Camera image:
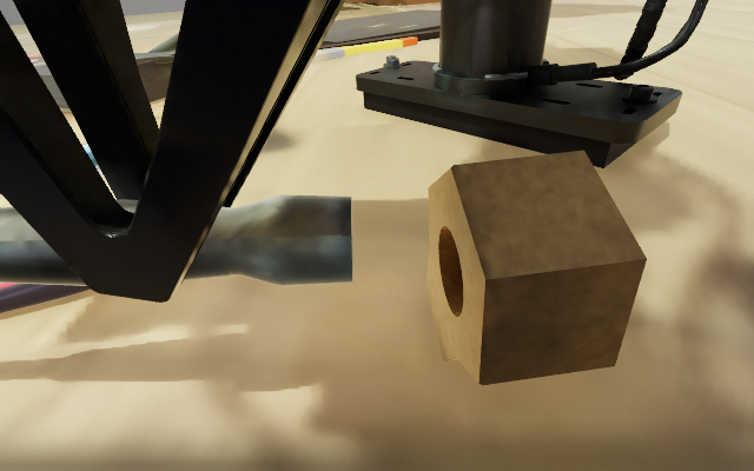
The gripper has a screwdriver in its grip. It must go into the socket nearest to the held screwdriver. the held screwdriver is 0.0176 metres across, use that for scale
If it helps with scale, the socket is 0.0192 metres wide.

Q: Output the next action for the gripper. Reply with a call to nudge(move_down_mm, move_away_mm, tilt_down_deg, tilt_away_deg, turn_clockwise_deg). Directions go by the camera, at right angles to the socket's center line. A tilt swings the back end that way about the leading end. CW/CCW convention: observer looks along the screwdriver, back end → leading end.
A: nudge(8.9, 5.4, 6, 0, 0)
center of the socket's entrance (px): (449, 271)
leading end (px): (352, 239)
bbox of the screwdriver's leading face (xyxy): [351, 196, 353, 281]
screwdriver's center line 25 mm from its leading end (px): (223, 241)
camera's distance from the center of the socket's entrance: 8.2 cm
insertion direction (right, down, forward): [0.99, -0.12, 0.05]
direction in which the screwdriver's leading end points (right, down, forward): [1.00, -0.02, 0.05]
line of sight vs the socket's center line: 77°
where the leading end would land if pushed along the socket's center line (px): (449, 227)
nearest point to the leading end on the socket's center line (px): (358, 282)
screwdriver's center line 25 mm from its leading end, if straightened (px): (224, 254)
